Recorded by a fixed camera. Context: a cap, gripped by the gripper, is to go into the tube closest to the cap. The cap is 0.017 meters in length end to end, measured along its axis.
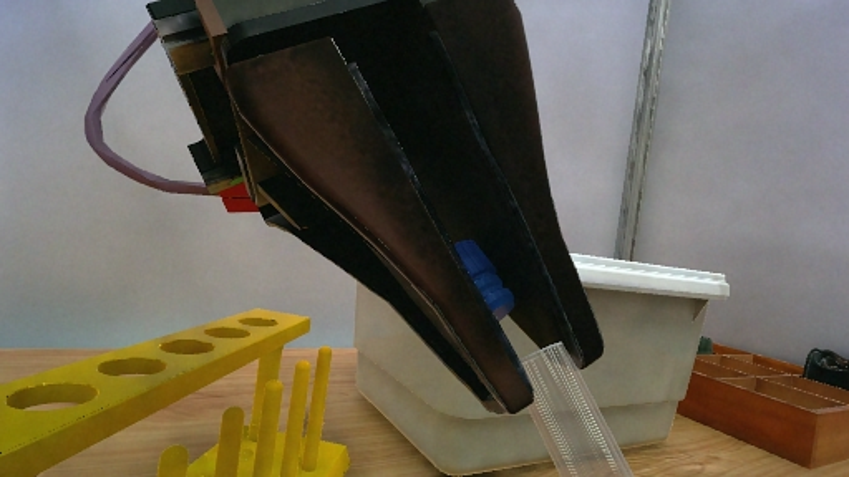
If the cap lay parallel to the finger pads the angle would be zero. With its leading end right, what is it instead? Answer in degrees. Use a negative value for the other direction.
0

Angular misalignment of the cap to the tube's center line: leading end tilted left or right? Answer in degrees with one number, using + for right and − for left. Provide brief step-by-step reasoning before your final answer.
Leading end at [497, 316]
10 mm back along its center line: [469, 281]
If it were straight, that would be at [477, 275]
The difference has a component of 9.4 px left
At about 4.5 px/mm, that's 9.4 / 4.5 = 2.1 mm
Its tail end leans asin(2.1 / 10) = 12° that way, so its leading end points right
Answer: 12

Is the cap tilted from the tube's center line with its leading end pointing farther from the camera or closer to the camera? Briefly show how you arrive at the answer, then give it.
Leading end at [497, 316]
10 mm back along its center line: [469, 281]
If it were straight, that would be at [477, 275]
The difference has a component of 1.0 px farther from the camera
At about 1.26 px/mm, that's 1.0 / 1.26 = 0.8 mm
Its tail end leans asin(0.8 / 10) = 5° that way, so its leading end points closer to the camera
Answer: closer
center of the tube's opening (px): [535, 354]
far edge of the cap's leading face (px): [500, 321]
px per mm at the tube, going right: 5.1
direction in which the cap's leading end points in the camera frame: [0.53, 0.70, -0.48]
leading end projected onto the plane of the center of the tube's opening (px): [519, 363]
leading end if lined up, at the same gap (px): [512, 306]
